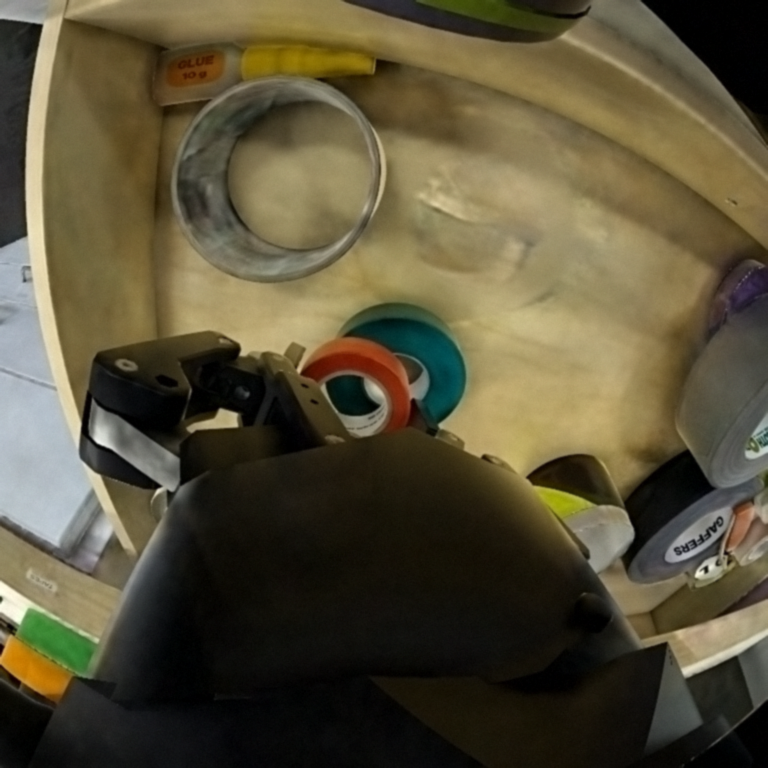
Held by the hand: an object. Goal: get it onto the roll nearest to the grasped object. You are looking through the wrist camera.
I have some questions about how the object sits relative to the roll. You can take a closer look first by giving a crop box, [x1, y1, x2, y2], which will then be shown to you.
[220, 200, 620, 600]
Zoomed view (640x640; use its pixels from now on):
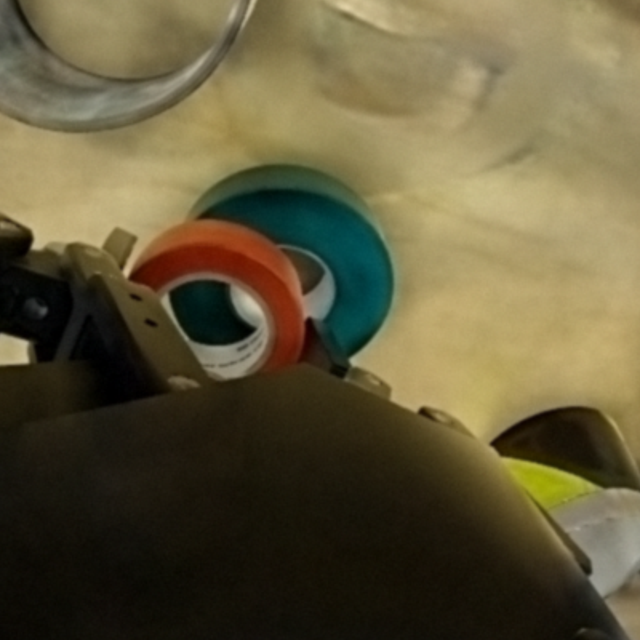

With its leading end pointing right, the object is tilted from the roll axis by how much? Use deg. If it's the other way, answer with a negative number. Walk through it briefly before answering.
Leading end at [214, 300]
10 mm back along its center line: [211, 316]
If it were straight, that would be at [210, 319]
The difference has a component of 0.8 px right
At about 3.48 px/mm, that's 0.8 / 3.48 = 0.2 mm
Its rear end leans asin(0.2 / 10) = 1° that way, so its leading end points left
Answer: -1

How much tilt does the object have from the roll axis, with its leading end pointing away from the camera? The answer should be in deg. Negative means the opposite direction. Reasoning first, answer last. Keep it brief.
If it were straight, the object would be seen about 34° from end-on
It's seen about 29° from end-on
Its rear end leans 34 - 29 = 5° toward the camera, so its leading end points away from the camera
Answer: 5

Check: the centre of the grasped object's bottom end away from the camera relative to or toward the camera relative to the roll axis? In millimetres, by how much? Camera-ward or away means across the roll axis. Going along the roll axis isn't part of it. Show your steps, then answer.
Leading end at [214, 300], roll at [280, 293]
Gap along the axis ≈ 10.8 mm
Pushed straight on, it lands at [217, 281]
Its miss has a component of 5.8 px toward the camera
Scale that way ≈ 2.66 px/mm
Offset = 5.8 / 2.66 = 2.2 mm
Answer: toward, 2.2 mm
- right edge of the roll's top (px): [392, 305]
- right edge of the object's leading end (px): [301, 308]
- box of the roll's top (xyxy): [168, 188, 393, 380]
